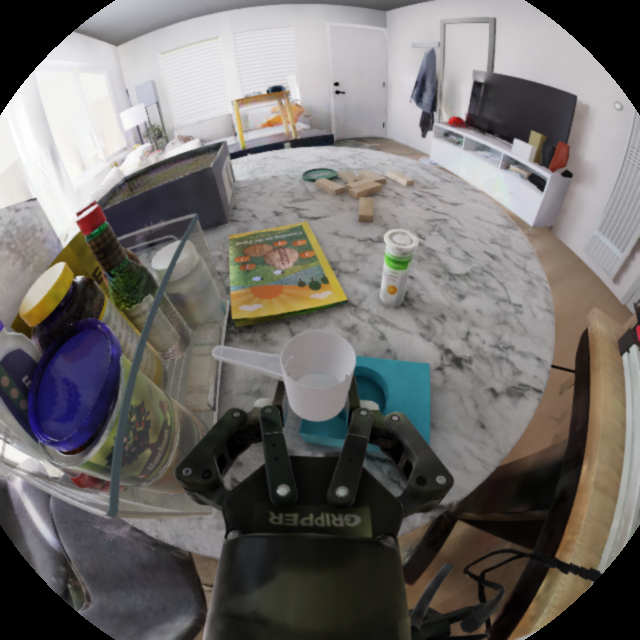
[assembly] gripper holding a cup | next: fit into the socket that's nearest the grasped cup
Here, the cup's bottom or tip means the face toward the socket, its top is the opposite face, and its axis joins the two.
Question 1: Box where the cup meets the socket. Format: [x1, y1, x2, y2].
[230, 270, 440, 480]
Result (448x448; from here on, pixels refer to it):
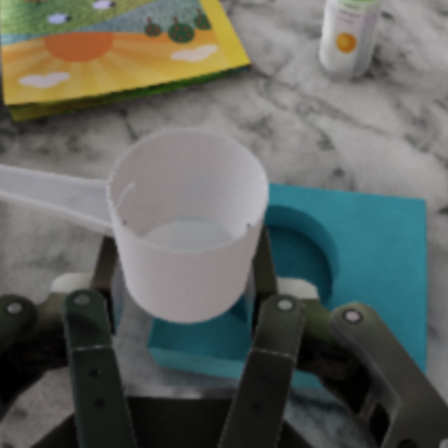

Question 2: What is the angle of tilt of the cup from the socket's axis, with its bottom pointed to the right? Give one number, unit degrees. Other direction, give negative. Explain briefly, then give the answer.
Bottom at (186, 268)
30 mm back along its center line: (187, 220)
If it were straight, that would be at (179, 231)
The difference has a component of 7.7 px to the right
At about 3.23 px/mm, that's 7.7 / 3.23 = 2.4 mm
Its top leans asin(2.4 / 30) = 5° that way, so its bottom points to the left
So: -5

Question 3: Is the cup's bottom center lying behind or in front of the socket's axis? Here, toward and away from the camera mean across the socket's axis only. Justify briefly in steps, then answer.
Bottom at (186, 268), socket at (273, 263)
Gap along the axis ≈ 6.5 mm
Pushed straight in, it lands at (187, 275)
Its miss has a component of 10.7 px toward the viewer
Scale that way ≈ 2.51 px/mm
Offset = 10.7 / 2.51 = 4.3 mm
So: in front

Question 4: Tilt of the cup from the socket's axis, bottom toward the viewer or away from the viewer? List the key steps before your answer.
Bottom at (186, 268)
30 mm back along its center line: (187, 220)
If it were straight, that would be at (179, 231)
The difference has a component of 11.7 px away from the viewer
At about 2.88 px/mm, that's 11.7 / 2.88 = 4.1 mm
Its top leans asin(4.1 / 30) = 8° that way, so its bottom points toward the viewer
So: toward
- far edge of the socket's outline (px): (270, 204)
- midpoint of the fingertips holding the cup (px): (187, 240)
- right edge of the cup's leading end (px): (248, 270)
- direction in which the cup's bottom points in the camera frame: [-0.02, 0.73, 0.69]
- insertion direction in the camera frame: [0.06, 0.63, 0.78]
